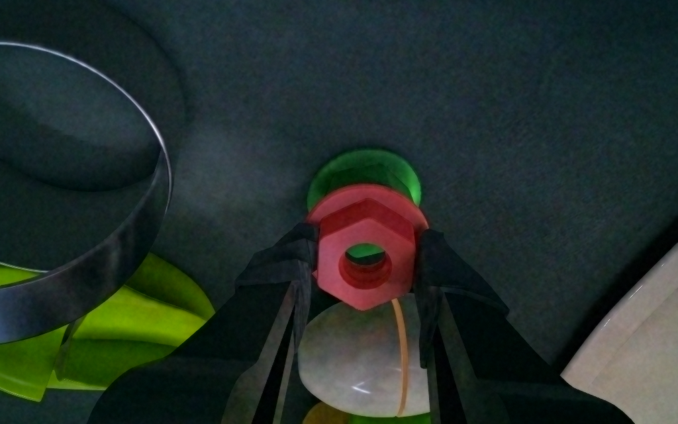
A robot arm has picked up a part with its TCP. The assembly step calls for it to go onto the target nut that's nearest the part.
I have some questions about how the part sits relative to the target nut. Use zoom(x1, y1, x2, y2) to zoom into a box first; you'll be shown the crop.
zoom(230, 120, 460, 350)
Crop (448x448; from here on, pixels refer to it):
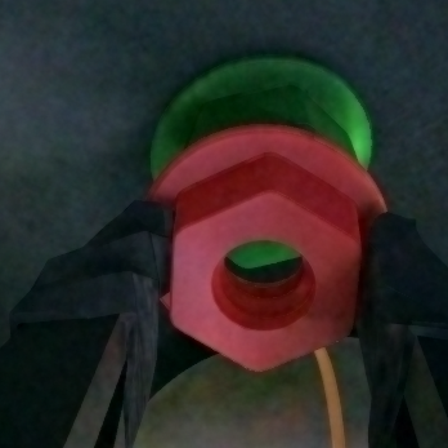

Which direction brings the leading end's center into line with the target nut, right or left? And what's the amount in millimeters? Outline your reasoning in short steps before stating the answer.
Leading end at [263, 237], target nut at [274, 200]
Gap along the axis ≈ 9.3 mm
Pushed straight on, it lands at [254, 197]
Its miss has a component of 19.3 px left
Scale that way ≈ 6.92 px/mm
Offset = 19.3 / 6.92 = 2.8 mm
Answer: 2.8 mm right

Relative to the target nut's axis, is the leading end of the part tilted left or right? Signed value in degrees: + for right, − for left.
6

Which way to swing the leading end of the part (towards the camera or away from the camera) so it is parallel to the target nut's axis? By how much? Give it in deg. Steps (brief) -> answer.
Leading end at [263, 237]
10 mm back along its center line: [263, 273]
If it were straight, that would be at [275, 284]
The difference has a component of 12.0 px towards the camera
At about 5.79 px/mm, that's 12.0 / 5.79 = 2.1 mm
Its rear end leans asin(2.1 / 10) = 12° that way, so its leading end points away from the camera
Answer: 12 degrees towards

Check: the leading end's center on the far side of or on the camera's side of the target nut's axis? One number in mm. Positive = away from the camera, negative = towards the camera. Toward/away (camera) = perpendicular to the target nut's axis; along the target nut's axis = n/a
-1.5

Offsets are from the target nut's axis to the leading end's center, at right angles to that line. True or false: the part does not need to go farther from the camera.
False

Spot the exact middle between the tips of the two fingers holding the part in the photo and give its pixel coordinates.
[265, 237]

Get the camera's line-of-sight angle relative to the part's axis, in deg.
28

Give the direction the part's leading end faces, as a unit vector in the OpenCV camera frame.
[0.04, -0.43, 0.90]

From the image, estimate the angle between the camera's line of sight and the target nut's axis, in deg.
38
